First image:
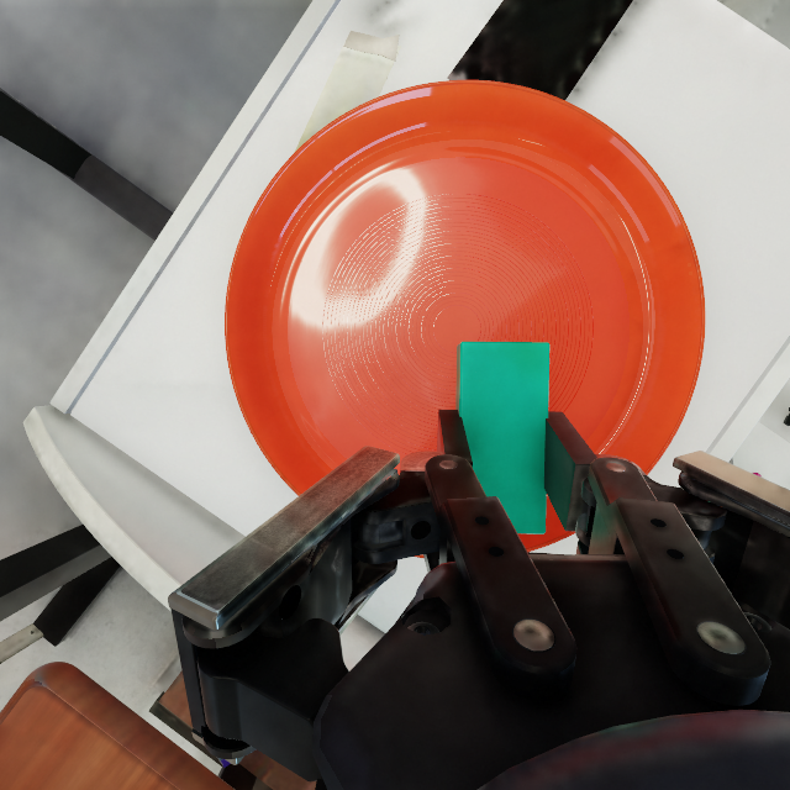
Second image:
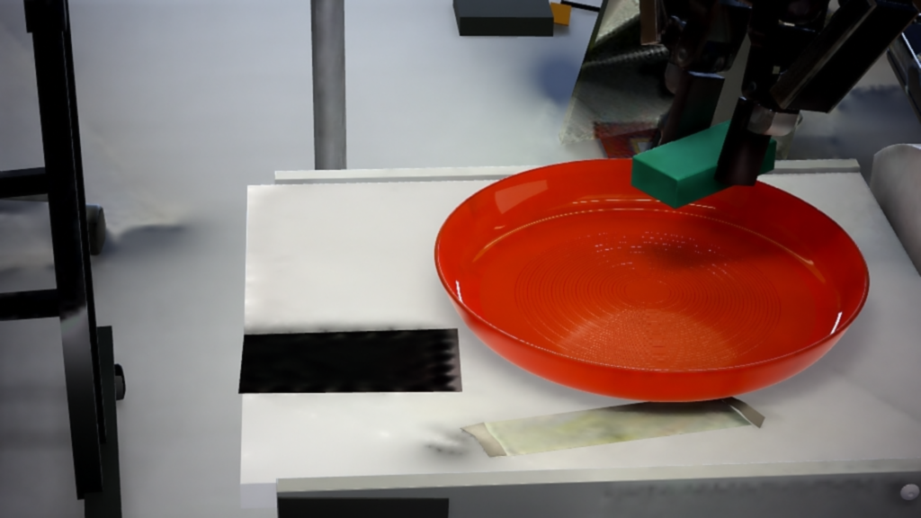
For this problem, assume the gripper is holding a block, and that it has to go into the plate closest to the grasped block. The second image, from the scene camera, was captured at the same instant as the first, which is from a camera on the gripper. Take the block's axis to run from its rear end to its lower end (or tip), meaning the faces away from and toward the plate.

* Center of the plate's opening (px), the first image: (459, 326)
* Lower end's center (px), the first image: (495, 433)
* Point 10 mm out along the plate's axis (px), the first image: (462, 323)
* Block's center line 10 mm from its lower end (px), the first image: (501, 436)
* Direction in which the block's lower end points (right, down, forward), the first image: [0.03, -0.02, 1.00]
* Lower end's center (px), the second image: (702, 177)
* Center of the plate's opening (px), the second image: (651, 258)
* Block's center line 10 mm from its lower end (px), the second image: (704, 157)
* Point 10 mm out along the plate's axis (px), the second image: (653, 237)
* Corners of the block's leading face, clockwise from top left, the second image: (629, 185), (729, 147), (774, 170), (675, 210)
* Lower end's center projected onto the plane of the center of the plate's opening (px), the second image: (699, 221)
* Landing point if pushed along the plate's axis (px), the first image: (486, 428)
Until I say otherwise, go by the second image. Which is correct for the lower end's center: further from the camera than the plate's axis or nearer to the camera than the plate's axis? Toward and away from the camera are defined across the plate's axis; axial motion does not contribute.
Further
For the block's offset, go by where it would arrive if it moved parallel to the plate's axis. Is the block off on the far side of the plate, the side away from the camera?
Yes
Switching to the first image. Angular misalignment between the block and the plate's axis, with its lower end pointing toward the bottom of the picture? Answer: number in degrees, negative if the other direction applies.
0
